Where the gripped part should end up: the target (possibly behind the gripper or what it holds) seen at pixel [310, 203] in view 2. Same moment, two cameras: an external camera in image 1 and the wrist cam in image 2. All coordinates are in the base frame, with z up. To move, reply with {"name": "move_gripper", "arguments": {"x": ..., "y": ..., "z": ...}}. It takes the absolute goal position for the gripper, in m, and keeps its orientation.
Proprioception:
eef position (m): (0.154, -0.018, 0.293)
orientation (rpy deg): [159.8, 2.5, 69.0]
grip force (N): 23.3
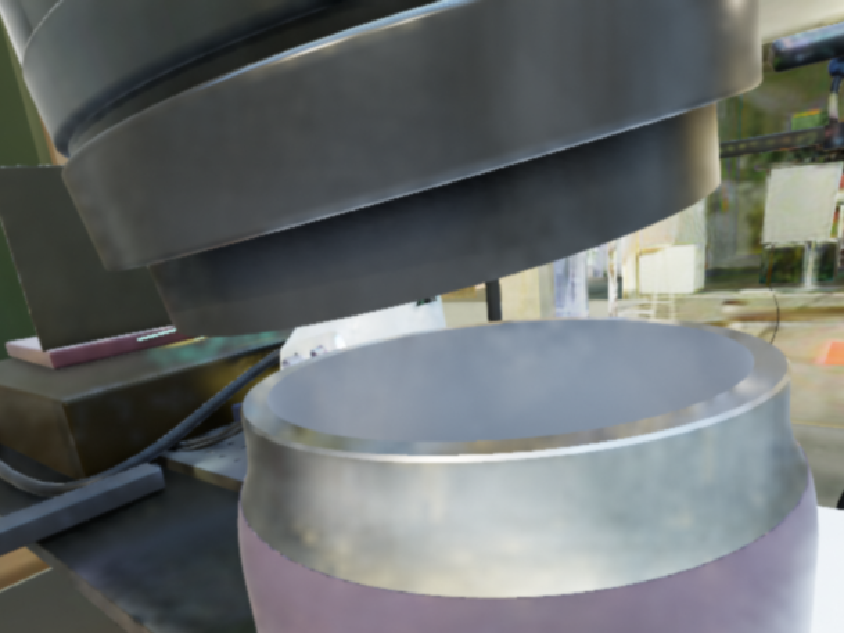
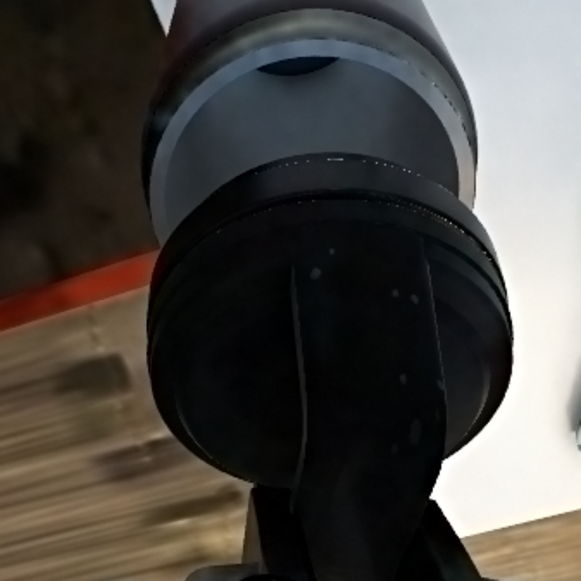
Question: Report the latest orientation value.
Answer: [159.8, 2.5, 69.0]

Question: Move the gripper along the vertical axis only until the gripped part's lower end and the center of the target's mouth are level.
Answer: {"name": "move_gripper", "arguments": {"x": 0.154, "y": -0.018, "z": 0.274}}
